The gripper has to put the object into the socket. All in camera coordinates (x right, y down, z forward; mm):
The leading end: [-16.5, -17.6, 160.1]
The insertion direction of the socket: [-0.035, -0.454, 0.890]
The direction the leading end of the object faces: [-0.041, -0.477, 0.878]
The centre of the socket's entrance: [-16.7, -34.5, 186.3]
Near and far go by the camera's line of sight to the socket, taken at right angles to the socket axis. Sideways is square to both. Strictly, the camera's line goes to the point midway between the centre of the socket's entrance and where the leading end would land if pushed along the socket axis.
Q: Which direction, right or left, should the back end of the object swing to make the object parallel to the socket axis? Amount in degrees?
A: Left, 1°
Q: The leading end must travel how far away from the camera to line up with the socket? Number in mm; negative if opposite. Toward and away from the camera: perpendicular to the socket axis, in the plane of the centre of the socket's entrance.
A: -3
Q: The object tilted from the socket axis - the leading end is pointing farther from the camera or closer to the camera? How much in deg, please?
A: Closer, 1°
